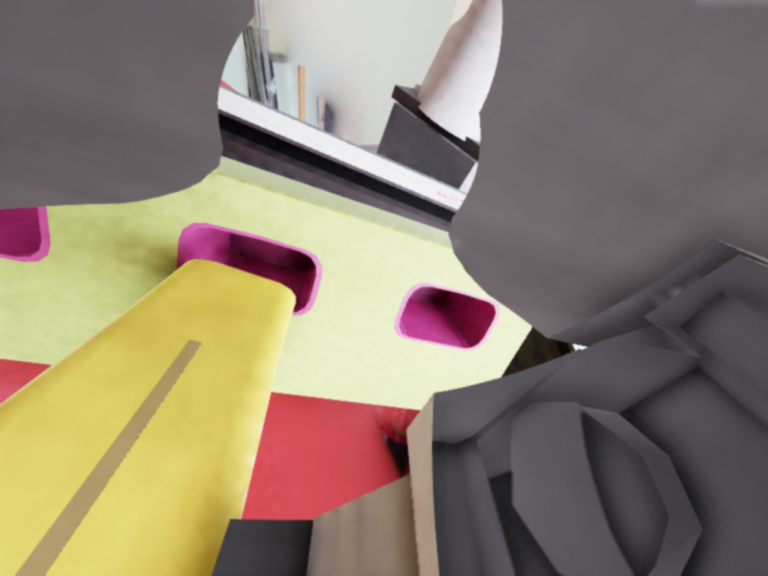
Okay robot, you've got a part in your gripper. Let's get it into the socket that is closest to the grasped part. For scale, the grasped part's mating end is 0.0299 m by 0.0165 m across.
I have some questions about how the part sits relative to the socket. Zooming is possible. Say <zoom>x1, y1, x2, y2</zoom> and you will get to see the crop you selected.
<zoom>0, 120, 410, 530</zoom>
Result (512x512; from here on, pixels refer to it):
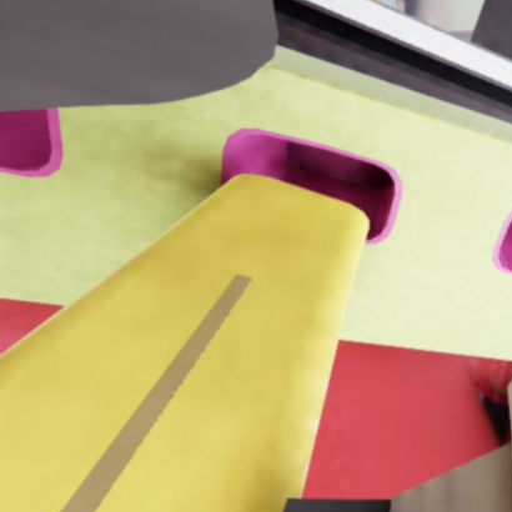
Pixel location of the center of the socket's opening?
(315, 191)
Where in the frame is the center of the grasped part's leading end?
(307, 208)
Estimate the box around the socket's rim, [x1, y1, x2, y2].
[229, 134, 394, 239]
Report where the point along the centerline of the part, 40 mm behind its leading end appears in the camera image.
(183, 398)
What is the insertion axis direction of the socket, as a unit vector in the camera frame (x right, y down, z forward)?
[-0.16, -0.42, 0.89]
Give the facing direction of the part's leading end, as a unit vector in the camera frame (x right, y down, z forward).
[-0.05, -0.57, 0.82]
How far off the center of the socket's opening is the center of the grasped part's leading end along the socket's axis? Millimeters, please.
4.0 mm
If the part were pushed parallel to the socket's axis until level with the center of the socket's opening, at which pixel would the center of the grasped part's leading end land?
(312, 201)
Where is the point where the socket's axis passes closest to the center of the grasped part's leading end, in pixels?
(310, 198)
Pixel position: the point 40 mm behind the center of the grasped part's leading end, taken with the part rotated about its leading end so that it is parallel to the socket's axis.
(199, 358)
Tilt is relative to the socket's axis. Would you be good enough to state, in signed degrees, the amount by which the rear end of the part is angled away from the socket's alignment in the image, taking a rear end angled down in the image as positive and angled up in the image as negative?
+10°
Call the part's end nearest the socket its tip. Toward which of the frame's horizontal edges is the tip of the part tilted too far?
Toward the top edge
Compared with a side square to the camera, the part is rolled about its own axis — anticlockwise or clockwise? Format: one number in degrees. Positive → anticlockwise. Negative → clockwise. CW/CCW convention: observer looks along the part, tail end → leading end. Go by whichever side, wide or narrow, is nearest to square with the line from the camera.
14
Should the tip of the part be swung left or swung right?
It should be swung left.
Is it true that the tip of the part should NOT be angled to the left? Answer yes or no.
no
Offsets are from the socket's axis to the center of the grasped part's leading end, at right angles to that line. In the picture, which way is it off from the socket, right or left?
left
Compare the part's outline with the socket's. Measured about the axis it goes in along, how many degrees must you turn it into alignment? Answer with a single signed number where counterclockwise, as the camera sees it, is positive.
+6 degrees
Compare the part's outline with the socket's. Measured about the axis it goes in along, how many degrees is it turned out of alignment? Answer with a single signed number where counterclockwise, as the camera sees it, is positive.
-6 degrees
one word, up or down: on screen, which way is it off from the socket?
down
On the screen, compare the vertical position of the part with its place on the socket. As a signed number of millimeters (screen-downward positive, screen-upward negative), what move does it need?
-2.4 mm
